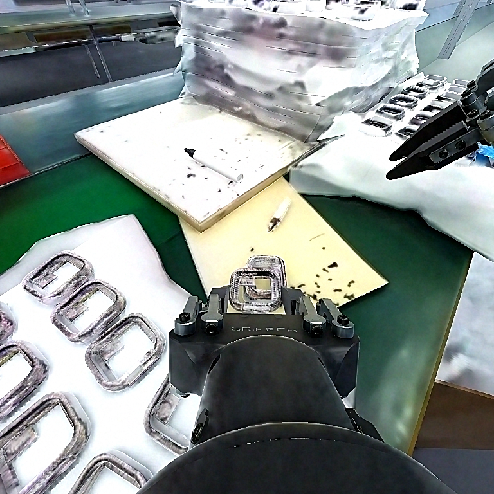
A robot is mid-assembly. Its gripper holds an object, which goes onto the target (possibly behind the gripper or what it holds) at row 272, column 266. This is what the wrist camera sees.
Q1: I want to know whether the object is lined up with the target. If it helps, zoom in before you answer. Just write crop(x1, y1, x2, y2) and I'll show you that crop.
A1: crop(170, 240, 320, 390)
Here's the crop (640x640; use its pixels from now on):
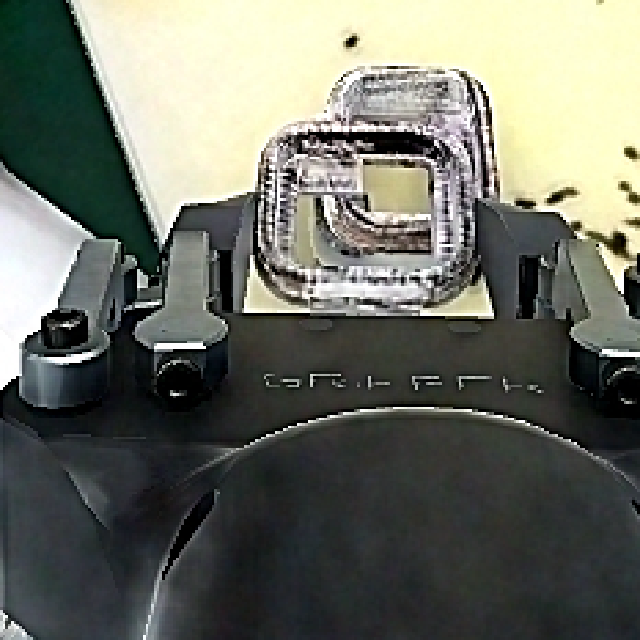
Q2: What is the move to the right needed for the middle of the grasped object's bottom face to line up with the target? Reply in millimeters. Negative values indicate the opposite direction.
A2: 9.3
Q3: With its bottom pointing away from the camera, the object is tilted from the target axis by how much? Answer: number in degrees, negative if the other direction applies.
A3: 1.1
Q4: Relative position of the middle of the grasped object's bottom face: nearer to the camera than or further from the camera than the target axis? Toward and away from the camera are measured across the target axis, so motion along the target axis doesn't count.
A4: nearer
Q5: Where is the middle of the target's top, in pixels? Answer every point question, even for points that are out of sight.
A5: (412, 140)
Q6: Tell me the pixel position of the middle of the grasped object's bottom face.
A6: (364, 221)
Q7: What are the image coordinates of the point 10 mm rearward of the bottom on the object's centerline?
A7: (366, 199)
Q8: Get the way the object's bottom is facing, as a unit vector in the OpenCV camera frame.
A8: [-0.02, 0.63, 0.78]
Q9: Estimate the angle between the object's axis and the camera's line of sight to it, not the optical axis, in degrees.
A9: 28.2°
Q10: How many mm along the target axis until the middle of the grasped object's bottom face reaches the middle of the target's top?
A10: 1.4 mm
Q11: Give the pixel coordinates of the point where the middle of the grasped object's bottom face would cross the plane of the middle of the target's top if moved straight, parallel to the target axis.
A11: (363, 224)
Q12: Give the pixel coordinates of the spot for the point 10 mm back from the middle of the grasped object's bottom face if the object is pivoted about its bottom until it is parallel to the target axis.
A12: (365, 199)
